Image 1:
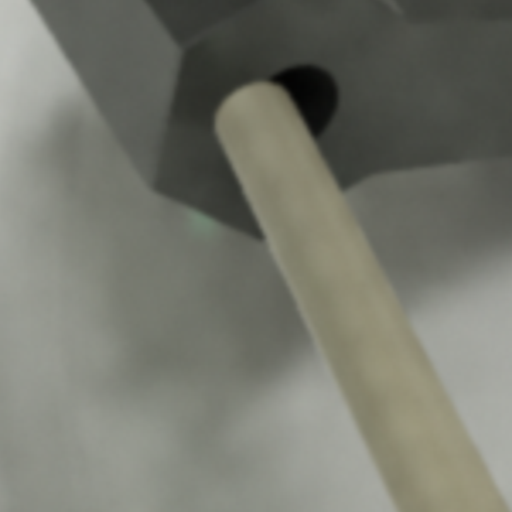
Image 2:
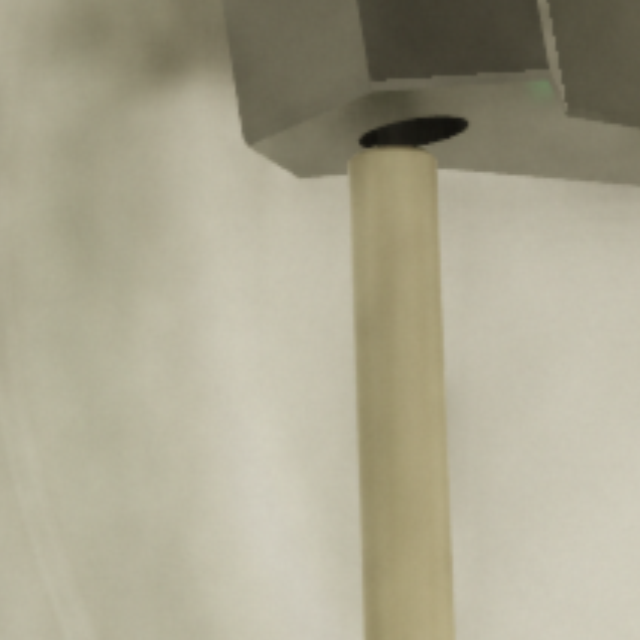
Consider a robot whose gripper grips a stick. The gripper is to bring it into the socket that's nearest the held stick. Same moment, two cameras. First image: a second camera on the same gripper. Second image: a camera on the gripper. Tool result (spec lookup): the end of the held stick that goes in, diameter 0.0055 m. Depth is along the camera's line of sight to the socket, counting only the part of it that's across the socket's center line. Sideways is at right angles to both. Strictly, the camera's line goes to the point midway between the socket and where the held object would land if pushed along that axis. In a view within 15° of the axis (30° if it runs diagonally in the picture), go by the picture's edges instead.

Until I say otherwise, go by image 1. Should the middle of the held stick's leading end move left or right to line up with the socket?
Right
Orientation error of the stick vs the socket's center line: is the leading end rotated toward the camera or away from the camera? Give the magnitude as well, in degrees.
Toward, 1°
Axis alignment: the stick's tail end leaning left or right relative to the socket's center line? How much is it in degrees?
Left, 7°
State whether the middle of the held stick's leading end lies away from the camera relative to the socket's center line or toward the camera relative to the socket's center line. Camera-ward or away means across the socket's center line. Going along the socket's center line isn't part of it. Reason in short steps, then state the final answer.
Image 1: leading end at (251, 109), socket at (292, 110)
Image 2: leading end at (392, 154), socket at (413, 133)
Let g be the gap along the axis, d the offset away from image 1's camera, and s the offset to the right in image 1
s ≈ -2.2 mm
In image 1 it looks -1.7 mm out along the axis: 0.7 g + 0.71 d + 0.01 s = -1.7
In image 2 it looks 1.0 mm out along the axis: 0.97 g + 0.25 d + 0.03 s = 1.0
Solving: g = 2.3 mm, d = -4.6 mm
Answer: Toward
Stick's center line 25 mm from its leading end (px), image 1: (391, 391)
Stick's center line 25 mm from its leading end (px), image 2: (406, 562)
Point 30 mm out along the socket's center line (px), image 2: (490, 590)
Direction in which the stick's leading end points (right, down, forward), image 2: [-0.04, -0.99, 0.11]
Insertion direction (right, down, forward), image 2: [-0.16, -0.98, 0.11]
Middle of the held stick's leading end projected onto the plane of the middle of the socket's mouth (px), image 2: (385, 117)
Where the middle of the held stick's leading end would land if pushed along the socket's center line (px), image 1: (236, 90)
